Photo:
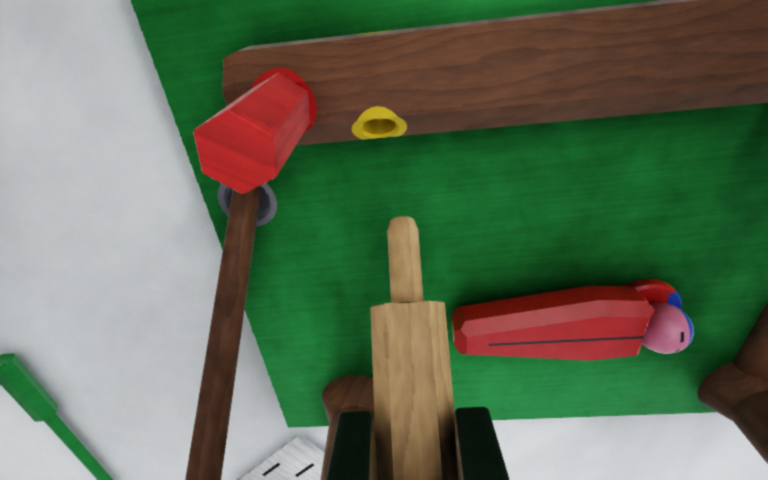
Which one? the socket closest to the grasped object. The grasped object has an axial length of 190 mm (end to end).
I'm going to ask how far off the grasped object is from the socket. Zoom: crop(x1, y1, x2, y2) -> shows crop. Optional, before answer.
crop(260, 90, 580, 410)
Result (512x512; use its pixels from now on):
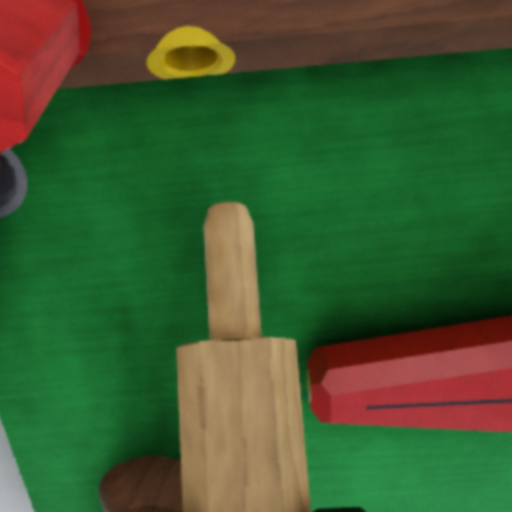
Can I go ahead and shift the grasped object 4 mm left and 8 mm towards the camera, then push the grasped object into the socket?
Not yet. Tilt the grasped object's back end 3.7° away from the camera, pivoting on its leading end. Then make that move, and push it straight in.
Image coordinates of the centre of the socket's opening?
x=191, y=61
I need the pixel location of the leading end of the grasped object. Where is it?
x=227, y=207
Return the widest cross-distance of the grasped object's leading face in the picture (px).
43 px
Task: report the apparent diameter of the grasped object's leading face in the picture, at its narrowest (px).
13 px
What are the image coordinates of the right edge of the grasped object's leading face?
x=248, y=206
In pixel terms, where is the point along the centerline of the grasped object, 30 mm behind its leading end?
x=239, y=397
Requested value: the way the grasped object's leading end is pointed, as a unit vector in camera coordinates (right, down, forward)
[-0.05, -0.96, 0.27]
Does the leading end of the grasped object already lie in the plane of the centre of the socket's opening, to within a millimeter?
no
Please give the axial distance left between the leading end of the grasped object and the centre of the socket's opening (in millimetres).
22 mm
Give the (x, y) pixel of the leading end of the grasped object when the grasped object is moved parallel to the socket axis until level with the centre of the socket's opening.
x=219, y=82
